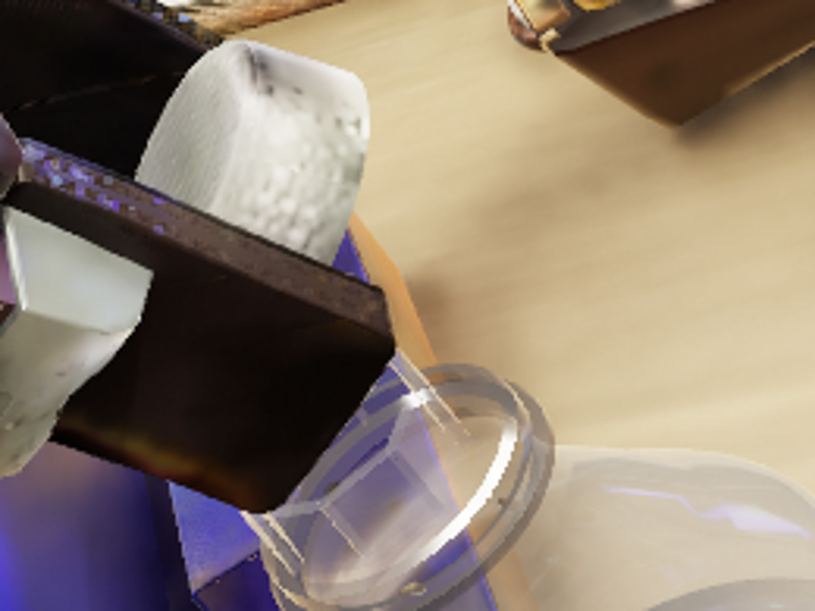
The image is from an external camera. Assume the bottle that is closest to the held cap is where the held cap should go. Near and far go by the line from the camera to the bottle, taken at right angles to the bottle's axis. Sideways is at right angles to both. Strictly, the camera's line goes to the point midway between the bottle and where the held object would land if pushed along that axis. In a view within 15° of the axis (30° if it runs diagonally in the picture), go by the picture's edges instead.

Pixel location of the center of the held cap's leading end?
(295, 210)

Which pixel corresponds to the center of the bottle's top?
(322, 430)

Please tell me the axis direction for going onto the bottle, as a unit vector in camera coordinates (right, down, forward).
[0.51, 0.70, 0.51]

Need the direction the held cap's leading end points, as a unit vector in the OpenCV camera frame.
[0.84, 0.32, 0.43]

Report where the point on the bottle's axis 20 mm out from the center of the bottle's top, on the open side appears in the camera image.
(194, 276)

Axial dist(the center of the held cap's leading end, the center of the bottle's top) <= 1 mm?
no

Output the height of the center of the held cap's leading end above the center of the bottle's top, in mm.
14.8 mm

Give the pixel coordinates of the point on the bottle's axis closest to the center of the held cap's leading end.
(229, 318)

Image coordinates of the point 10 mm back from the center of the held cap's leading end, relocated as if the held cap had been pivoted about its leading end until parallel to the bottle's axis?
(232, 129)

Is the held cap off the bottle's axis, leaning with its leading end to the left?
no

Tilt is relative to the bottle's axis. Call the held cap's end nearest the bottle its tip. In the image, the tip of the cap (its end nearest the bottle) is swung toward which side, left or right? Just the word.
right

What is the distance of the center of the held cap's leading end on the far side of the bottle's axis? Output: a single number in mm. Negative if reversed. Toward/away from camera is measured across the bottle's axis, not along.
8.0

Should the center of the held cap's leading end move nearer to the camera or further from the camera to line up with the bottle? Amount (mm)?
nearer, 8.0 mm
